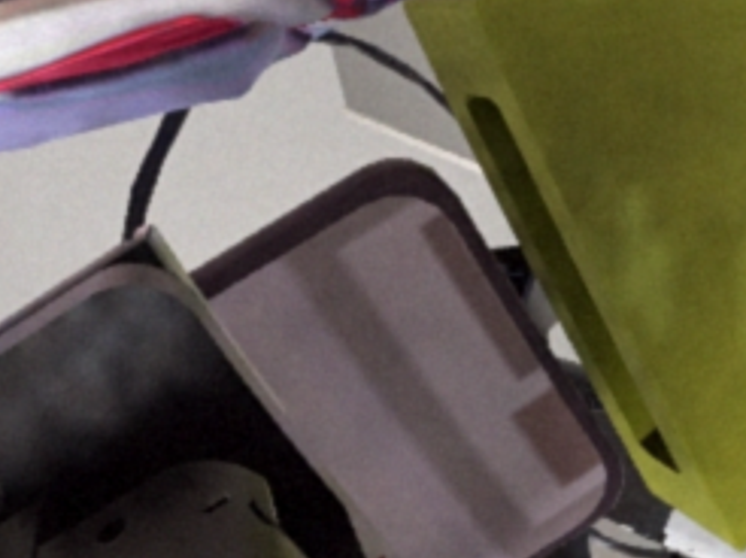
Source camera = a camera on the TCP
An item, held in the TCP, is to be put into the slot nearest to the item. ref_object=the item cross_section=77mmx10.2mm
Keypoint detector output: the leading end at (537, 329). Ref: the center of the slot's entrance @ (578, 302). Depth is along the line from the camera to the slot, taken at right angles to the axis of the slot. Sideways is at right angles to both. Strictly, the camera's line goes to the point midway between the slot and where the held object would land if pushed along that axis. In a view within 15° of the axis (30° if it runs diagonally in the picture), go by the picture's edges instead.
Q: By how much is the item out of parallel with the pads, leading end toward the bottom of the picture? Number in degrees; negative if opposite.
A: 0

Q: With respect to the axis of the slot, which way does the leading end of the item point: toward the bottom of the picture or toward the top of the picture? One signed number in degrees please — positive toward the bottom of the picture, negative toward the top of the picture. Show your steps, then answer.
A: Leading end at (537, 329)
30 mm back along its center line: (385, 426)
If it were straight, that would be at (389, 433)
The difference has a component of 7.9 px toward the top of the picture
At about 6.2 px/mm, that's 7.9 / 6.2 = 1.3 mm
Its rear end leans asin(1.3 / 30) = 2° that way, so its leading end points toward the bottom of the picture
Answer: 2

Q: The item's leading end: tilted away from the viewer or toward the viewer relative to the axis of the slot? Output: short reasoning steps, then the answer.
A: If it were straight, the item would be seen about 76° from end-on
It's seen about 86° from end-on
Its rear end leans 86 - 76 = 10° away from the viewer, so its leading end points toward the viewer
Answer: Toward

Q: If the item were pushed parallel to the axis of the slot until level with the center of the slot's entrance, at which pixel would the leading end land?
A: (577, 300)
